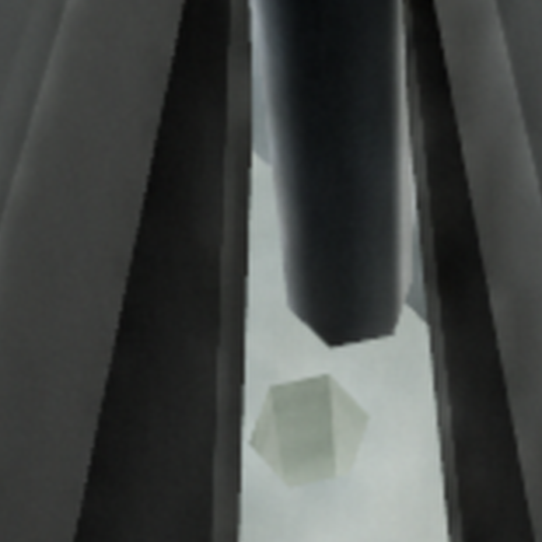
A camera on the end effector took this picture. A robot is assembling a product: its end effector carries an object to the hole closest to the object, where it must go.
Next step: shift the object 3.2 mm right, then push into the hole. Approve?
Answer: No. That move goes the wrong way. Swing the object's tail end 6.9° to the near side, pivoting on its leading end. Shift the object 3.2 mm left. Then slide it straight in.
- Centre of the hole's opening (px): [309, 429]
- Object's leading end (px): [350, 296]
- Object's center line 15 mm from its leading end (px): [341, 146]
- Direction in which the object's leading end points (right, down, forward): [0.01, 0.66, 0.75]
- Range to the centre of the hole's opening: 11.4 cm
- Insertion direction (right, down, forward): [-0.01, 0.57, 0.82]
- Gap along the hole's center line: 20.9 mm
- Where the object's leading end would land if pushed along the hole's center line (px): [354, 420]
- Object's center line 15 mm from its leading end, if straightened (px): [345, 175]
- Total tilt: 6.9°
